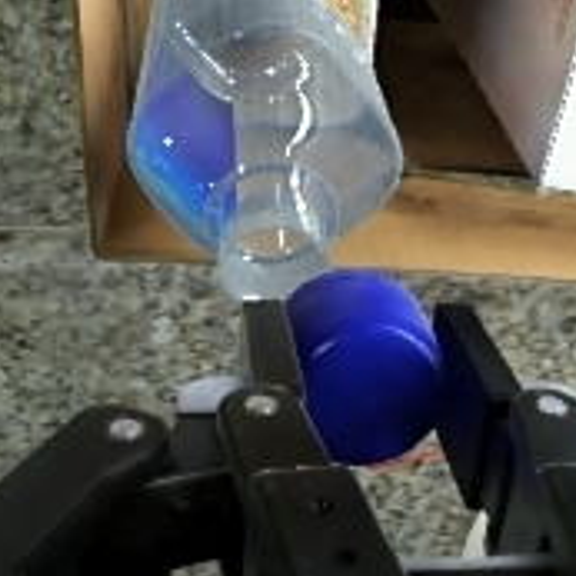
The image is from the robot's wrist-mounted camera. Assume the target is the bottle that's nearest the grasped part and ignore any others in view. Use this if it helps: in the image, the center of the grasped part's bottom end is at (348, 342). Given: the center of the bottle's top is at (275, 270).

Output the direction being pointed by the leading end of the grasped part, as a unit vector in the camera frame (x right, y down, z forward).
[-0.01, -0.53, 0.85]
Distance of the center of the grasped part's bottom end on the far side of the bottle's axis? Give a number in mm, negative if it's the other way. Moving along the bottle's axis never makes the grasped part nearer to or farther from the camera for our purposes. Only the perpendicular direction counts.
-4.6
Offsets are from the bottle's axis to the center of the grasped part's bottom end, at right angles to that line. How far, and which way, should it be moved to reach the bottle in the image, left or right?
13.0 mm left
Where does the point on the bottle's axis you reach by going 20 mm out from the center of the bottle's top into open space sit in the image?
(280, 328)
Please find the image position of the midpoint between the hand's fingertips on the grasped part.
(352, 346)
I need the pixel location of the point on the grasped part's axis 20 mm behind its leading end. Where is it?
(366, 395)
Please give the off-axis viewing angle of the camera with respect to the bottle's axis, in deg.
36 degrees
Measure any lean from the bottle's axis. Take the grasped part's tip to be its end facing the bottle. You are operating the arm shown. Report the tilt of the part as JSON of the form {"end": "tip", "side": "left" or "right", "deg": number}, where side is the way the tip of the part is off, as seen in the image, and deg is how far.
{"end": "tip", "side": "left", "deg": 4}
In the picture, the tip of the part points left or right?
left
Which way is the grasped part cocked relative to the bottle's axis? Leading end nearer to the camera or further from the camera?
Further
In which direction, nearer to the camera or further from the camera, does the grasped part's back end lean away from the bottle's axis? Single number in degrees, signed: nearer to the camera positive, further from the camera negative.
12
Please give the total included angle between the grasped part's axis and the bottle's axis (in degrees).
13 degrees
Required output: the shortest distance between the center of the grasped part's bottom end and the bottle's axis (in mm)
13.8 mm
